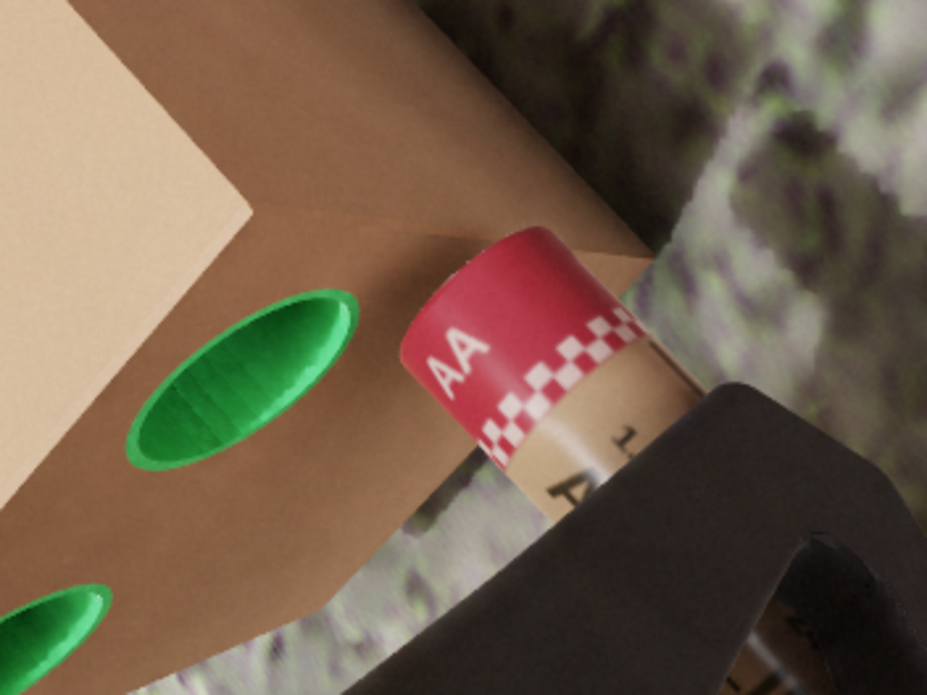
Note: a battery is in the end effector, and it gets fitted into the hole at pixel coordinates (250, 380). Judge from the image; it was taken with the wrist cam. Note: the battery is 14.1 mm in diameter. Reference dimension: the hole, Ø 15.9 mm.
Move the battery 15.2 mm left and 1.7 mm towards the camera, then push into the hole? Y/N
Yes. It's already straight, so go ahead.
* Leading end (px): (465, 283)
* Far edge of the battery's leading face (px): (478, 310)
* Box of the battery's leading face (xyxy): [386, 212, 539, 352]
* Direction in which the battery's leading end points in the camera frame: [-0.70, -0.71, 0.10]
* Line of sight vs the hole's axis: 68°
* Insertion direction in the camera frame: [-0.69, -0.72, 0.12]
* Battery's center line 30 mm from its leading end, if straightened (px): (751, 593)
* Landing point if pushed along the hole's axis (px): (432, 247)
